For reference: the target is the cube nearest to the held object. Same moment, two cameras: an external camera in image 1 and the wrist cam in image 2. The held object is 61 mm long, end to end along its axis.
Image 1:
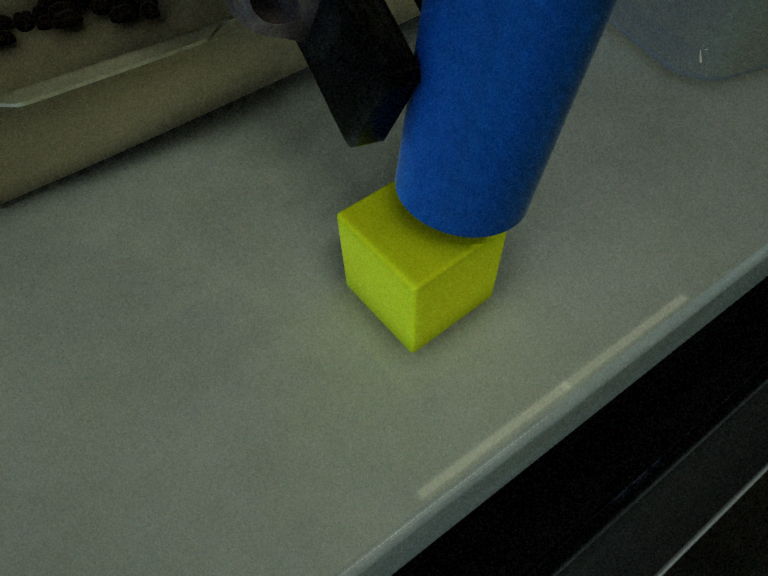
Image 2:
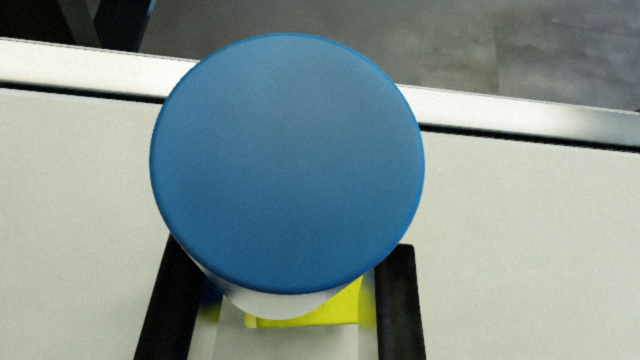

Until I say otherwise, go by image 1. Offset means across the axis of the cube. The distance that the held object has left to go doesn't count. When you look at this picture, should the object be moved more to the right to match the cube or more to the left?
left
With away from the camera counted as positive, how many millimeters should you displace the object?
-5 mm
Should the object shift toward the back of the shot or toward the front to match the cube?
Toward the front
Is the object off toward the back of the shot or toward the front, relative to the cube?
Toward the back
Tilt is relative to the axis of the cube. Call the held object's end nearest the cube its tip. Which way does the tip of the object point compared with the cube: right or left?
Left
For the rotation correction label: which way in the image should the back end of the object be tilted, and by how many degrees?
Left, 6°
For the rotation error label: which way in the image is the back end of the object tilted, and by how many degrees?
Right, 6°
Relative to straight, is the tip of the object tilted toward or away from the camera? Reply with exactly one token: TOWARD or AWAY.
TOWARD
